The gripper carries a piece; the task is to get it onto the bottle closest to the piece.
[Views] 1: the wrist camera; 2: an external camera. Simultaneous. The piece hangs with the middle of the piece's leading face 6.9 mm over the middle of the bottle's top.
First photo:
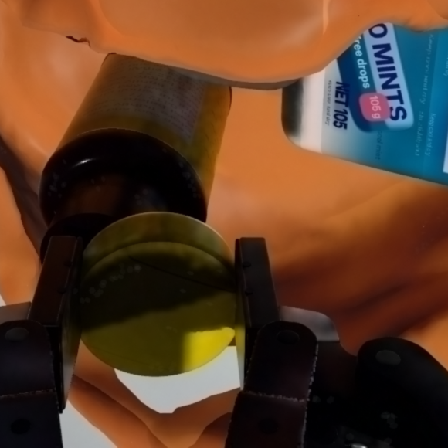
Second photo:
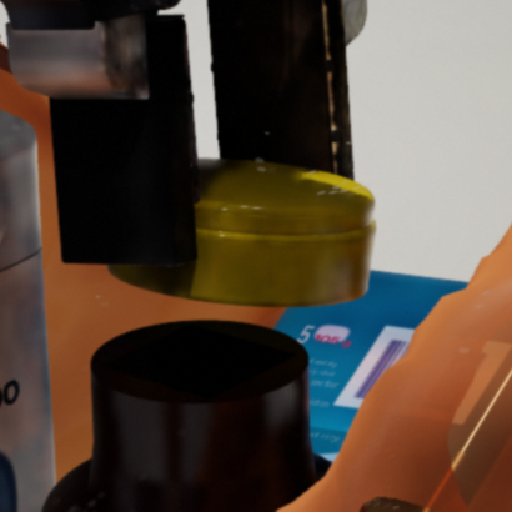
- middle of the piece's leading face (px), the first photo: (157, 276)
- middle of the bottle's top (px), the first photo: (99, 263)
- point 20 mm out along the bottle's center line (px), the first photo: (79, 317)
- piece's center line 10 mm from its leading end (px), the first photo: (157, 304)
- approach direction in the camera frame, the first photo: [0.14, -0.45, 0.88]
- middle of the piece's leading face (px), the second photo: (237, 277)
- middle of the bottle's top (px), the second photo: (199, 360)
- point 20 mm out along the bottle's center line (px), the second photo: (196, 235)
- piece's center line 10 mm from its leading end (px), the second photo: (243, 213)
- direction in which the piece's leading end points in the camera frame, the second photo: [-0.08, 0.98, 0.18]
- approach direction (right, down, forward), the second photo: [0.03, 0.94, 0.33]
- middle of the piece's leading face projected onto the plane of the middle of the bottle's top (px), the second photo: (238, 319)
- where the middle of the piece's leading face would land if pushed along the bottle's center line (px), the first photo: (162, 258)

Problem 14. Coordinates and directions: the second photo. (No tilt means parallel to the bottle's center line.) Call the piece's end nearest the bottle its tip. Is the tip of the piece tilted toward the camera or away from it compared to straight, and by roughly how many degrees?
Toward the camera, 9.3°

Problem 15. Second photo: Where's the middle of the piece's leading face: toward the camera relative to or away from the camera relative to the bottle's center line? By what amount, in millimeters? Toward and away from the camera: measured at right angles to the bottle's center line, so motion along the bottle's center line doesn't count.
16.1 mm away

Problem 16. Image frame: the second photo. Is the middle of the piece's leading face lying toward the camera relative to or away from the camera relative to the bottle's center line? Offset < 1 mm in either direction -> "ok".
away

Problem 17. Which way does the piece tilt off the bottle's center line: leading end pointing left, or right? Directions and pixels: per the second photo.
left

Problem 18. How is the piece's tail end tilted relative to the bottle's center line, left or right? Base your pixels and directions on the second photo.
right
